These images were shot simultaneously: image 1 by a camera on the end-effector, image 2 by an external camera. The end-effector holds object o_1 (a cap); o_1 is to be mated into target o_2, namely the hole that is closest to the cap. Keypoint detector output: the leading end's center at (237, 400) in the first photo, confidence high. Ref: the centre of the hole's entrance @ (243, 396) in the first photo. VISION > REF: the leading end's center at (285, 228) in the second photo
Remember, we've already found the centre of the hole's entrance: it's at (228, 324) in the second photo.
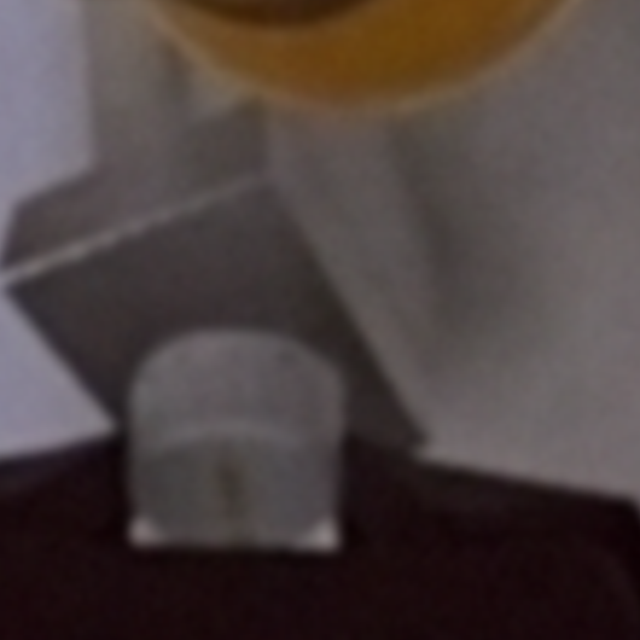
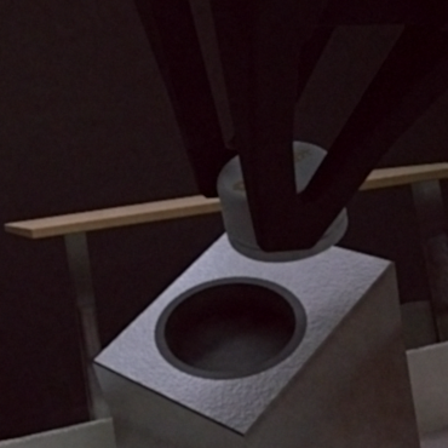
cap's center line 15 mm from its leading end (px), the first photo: (234, 476)
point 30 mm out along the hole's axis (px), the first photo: (244, 527)
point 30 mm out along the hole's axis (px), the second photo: (207, 241)
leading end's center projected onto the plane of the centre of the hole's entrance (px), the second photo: (297, 290)
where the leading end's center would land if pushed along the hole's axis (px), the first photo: (236, 304)
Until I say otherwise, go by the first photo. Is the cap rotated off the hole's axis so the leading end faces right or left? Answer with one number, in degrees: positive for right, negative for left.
1
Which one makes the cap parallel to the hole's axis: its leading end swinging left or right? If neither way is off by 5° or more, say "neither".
neither
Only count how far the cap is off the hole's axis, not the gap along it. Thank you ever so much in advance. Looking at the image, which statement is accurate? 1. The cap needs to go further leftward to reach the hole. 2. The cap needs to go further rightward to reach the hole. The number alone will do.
2
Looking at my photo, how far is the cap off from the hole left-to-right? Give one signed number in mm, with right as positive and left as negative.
-1.1 mm
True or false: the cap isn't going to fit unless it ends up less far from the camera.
False
